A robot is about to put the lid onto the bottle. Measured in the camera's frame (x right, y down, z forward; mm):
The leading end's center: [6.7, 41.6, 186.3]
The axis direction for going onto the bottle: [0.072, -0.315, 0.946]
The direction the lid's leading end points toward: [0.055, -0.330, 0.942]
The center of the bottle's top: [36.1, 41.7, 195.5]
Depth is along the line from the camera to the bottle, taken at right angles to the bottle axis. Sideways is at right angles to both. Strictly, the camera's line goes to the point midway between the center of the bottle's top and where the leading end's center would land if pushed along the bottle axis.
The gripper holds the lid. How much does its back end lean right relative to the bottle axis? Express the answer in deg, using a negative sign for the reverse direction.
1
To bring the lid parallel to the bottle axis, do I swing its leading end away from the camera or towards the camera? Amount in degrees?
Away, 1°
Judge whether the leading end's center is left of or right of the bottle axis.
Left
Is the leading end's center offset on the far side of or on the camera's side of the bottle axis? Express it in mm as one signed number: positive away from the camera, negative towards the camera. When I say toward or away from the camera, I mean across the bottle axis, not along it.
-6
